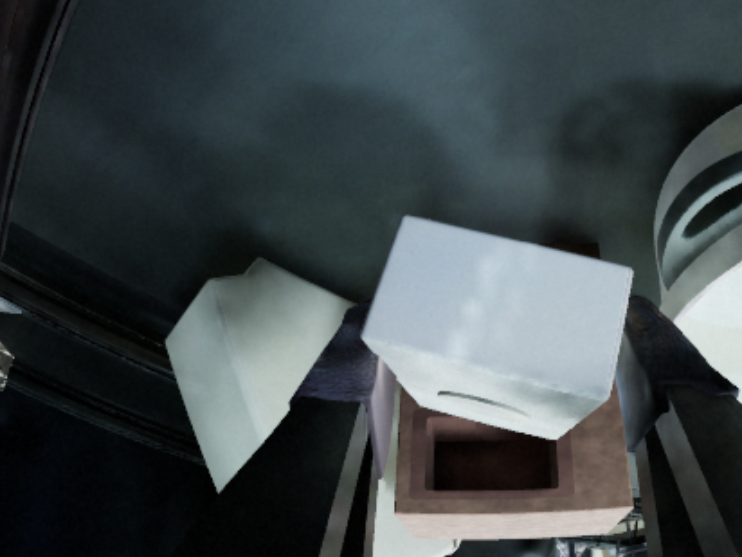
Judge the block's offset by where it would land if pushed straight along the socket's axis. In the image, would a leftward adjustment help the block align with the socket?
Yes
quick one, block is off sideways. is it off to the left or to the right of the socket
to the right
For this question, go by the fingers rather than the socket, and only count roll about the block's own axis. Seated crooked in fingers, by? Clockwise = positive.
+15°
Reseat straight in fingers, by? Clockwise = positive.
-15°
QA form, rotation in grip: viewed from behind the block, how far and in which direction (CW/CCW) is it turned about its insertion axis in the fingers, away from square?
15° CW
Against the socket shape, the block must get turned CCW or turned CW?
CCW
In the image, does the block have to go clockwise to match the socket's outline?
No.
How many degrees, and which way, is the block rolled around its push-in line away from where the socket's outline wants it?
15° clockwise.
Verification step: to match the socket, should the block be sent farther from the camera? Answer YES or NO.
NO
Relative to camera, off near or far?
Far
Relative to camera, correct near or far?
Near
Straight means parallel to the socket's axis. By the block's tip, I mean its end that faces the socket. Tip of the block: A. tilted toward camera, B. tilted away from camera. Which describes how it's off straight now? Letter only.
B
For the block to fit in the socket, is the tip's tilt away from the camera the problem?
Yes
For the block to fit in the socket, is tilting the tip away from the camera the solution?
No
